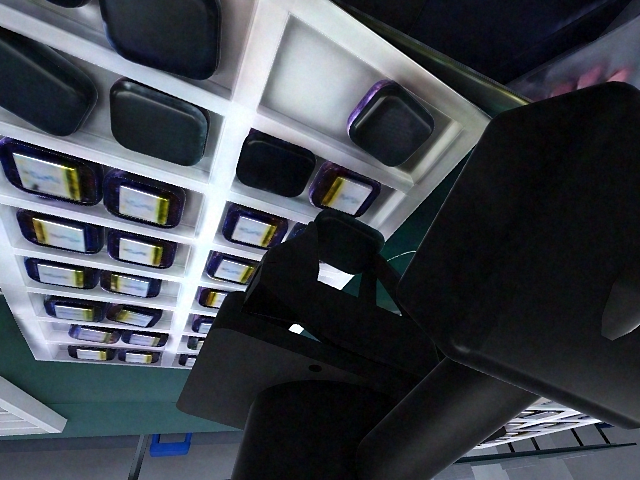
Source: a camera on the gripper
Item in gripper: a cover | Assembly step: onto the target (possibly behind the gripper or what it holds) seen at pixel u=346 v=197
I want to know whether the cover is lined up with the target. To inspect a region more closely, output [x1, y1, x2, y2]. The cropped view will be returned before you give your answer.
[280, 160, 420, 300]
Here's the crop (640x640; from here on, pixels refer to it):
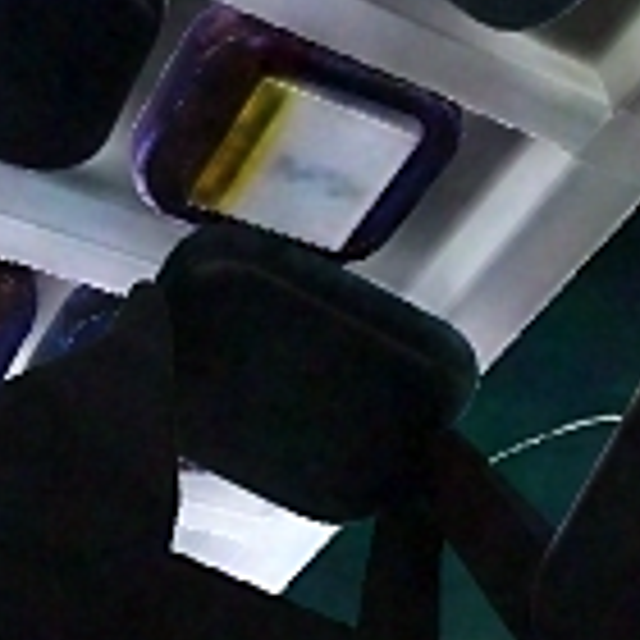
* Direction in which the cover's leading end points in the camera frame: [0.13, -0.54, 0.83]
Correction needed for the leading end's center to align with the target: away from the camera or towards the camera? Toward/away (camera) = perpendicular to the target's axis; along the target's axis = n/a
Towards
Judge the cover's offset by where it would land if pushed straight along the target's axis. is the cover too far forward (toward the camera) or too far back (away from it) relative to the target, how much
too far back, 3.8 mm
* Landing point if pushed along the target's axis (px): (250, 203)
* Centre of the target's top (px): (304, 171)
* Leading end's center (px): (287, 380)
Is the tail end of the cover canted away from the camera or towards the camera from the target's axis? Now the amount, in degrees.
Towards, 17 degrees
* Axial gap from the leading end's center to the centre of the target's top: 38.3 mm
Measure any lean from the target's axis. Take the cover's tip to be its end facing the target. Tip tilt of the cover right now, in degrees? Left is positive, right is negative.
-9°
